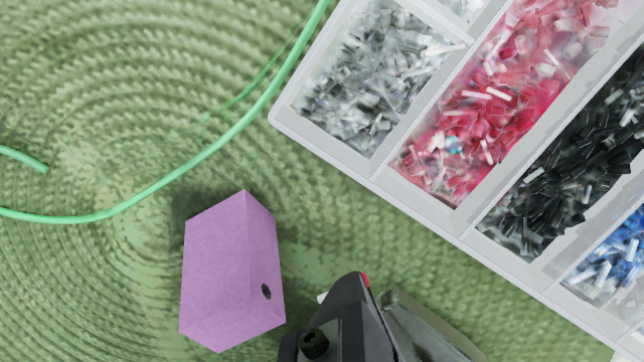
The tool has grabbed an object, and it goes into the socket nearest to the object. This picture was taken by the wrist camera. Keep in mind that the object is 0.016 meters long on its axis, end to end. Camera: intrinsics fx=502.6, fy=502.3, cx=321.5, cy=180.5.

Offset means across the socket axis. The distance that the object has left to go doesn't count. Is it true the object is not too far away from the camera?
Yes
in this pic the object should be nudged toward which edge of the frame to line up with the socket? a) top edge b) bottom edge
a
